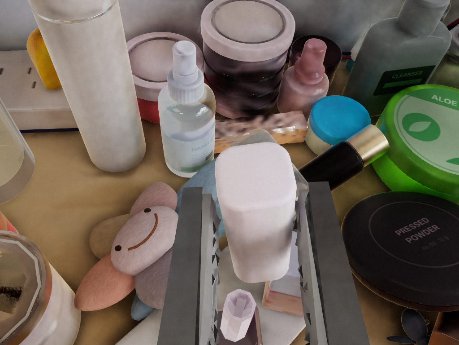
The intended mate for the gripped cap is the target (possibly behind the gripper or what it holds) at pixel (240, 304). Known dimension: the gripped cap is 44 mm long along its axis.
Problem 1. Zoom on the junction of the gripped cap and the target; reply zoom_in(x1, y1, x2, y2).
zoom_in(90, 65, 370, 345)
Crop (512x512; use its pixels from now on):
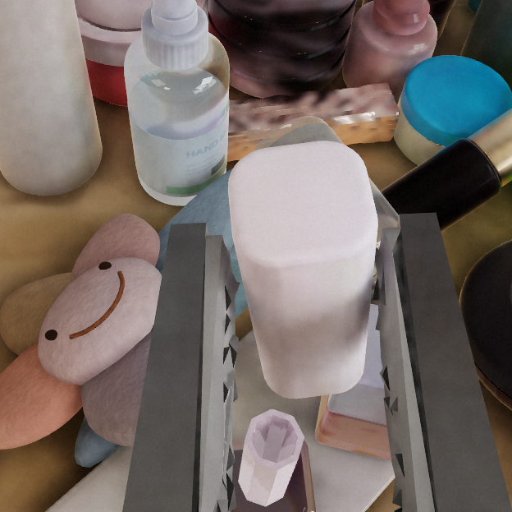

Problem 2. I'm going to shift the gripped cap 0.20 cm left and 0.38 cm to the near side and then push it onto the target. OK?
Not yet. That move goes the wrong way. Swing the gripped cap's top 8° right and 3° to the far side, pivoting on its leading end. Shift the gripped cap 0.20 cm left and 0.38 cm to the far side. Then slide it straight on.

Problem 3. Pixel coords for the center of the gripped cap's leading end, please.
[310, 348]

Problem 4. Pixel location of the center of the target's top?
[274, 438]

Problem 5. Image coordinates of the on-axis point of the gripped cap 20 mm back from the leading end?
[306, 292]

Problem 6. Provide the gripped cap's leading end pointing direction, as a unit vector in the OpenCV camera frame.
[0.09, 0.56, 0.82]

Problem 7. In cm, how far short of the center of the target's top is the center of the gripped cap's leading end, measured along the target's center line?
6.46 cm

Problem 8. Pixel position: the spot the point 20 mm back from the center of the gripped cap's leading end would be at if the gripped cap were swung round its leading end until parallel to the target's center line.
[327, 290]

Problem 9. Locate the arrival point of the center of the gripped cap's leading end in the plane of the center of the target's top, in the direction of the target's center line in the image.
[278, 457]

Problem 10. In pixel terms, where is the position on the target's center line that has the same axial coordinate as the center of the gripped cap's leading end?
[304, 323]

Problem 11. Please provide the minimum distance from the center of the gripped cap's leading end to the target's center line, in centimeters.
0.43
